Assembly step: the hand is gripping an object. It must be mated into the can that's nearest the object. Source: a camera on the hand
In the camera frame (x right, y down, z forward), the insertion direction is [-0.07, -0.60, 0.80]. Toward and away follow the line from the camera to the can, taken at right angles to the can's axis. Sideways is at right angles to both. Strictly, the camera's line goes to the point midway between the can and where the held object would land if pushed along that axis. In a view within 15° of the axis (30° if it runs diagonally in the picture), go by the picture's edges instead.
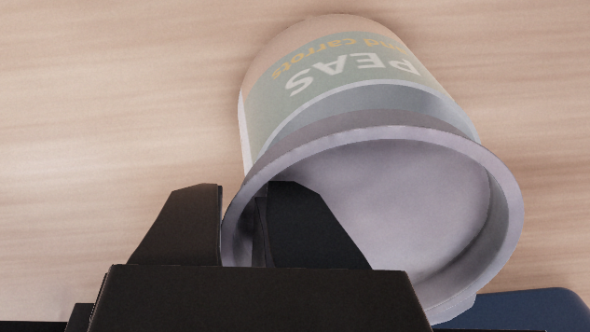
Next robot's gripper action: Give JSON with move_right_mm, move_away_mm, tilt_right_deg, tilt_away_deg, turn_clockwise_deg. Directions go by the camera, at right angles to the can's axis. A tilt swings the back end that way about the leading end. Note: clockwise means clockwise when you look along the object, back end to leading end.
{"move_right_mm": 3.2, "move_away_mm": 7.3, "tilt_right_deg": 7, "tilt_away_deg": -8, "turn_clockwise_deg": 0}
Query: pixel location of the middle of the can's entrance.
(365, 193)
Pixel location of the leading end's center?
(360, 215)
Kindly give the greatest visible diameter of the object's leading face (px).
260 px
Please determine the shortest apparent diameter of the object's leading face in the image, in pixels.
180 px
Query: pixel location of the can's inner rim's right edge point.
(477, 146)
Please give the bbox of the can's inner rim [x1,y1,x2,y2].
[252, 84, 478, 278]
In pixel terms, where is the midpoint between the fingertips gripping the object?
(237, 232)
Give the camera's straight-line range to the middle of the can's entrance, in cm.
15.3 cm
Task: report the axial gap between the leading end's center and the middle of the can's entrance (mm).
18 mm
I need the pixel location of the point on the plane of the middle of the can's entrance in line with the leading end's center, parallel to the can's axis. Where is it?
(345, 177)
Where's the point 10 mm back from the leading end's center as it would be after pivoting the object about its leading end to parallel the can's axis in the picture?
(370, 241)
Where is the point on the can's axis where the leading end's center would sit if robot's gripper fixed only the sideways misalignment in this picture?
(382, 232)
